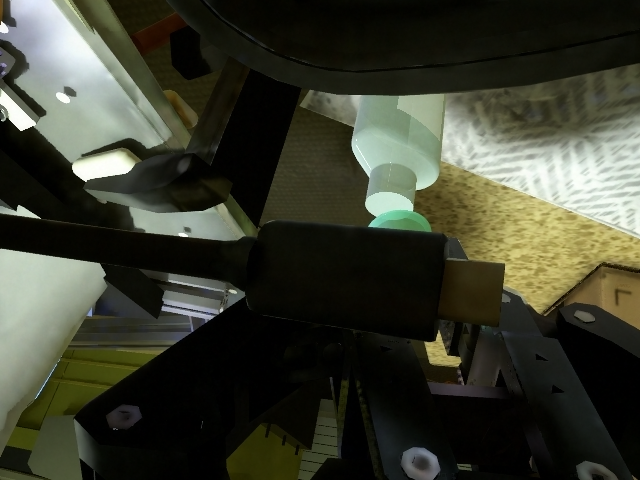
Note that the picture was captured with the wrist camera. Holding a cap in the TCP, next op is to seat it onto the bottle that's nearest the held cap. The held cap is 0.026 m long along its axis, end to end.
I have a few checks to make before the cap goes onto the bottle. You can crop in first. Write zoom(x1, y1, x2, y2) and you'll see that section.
zoom(320, 180, 450, 310)
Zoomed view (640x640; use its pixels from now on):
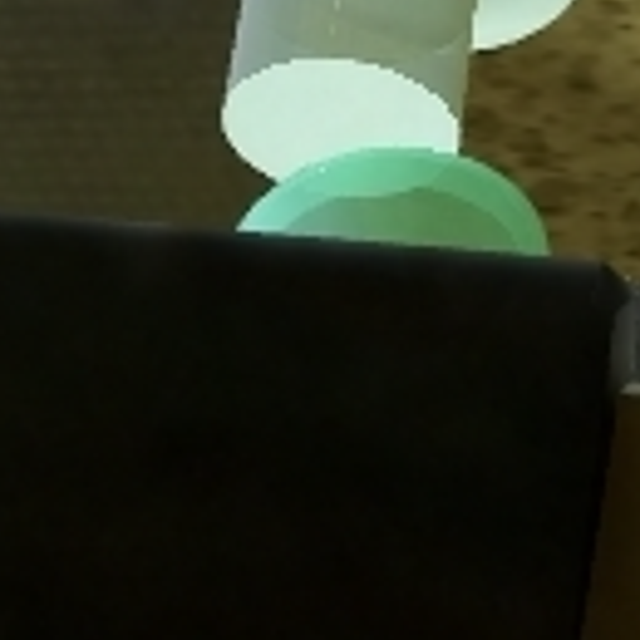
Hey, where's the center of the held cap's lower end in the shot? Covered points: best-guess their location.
(385, 266)
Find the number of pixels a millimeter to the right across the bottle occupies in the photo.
13.6
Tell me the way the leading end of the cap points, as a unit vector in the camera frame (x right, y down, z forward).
[0.03, -0.69, 0.73]
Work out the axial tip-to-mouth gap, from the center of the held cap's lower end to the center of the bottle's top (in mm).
13.1
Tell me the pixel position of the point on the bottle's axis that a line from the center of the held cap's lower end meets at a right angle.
(317, 280)
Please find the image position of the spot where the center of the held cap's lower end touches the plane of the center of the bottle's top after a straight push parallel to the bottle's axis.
(405, 114)
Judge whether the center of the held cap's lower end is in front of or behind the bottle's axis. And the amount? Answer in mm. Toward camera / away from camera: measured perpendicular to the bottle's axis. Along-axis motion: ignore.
3.1 mm in front
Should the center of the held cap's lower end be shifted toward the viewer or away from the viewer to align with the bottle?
Away
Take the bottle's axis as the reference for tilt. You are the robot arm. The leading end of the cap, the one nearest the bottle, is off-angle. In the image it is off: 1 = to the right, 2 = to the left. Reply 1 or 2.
2
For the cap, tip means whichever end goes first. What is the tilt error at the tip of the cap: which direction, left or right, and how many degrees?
Left, 10°
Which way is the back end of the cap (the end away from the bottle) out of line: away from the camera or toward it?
Toward it
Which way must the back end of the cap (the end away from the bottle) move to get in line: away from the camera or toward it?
Away from the camera
